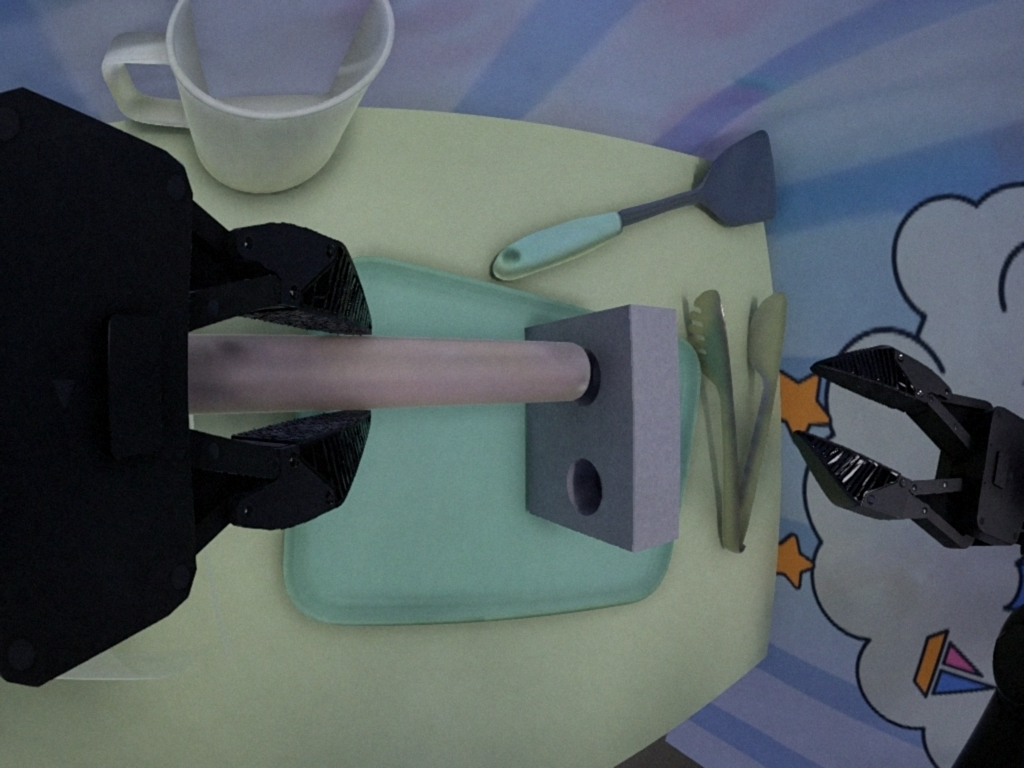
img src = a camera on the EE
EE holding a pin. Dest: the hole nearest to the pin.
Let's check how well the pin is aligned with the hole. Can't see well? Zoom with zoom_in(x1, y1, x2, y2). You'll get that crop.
zoom_in(370, 200, 660, 490)
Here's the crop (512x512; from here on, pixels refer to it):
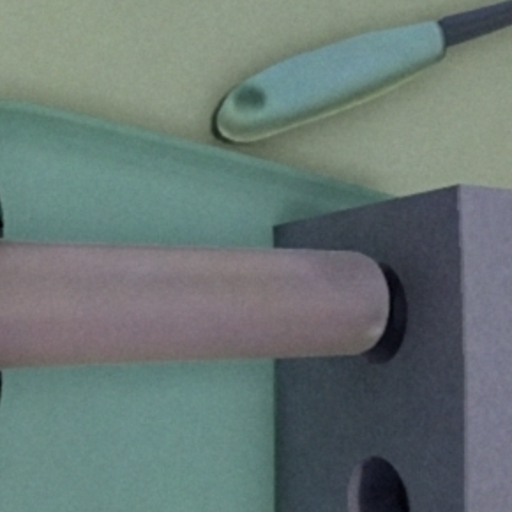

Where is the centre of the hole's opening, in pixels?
(373,313)

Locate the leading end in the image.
(358,303)

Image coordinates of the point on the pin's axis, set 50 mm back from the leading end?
(211,303)

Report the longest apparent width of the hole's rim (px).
106 px

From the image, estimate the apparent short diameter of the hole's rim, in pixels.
65 px

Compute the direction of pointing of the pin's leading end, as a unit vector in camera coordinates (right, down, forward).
[0.84, -0.02, 0.54]

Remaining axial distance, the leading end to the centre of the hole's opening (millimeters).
13.7 mm

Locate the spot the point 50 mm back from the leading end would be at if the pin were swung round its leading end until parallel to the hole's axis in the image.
(204,305)

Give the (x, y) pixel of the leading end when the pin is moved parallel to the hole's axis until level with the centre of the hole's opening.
(395,302)

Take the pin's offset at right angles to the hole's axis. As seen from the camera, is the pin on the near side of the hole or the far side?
near

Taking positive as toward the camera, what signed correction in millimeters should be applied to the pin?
-11.1 mm

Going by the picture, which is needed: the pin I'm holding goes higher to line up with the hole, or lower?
lower

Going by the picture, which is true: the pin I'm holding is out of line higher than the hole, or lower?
higher

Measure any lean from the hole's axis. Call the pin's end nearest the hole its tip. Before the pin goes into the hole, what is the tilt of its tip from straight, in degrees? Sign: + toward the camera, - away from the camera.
-4°

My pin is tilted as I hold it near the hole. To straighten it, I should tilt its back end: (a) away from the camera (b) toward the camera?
a
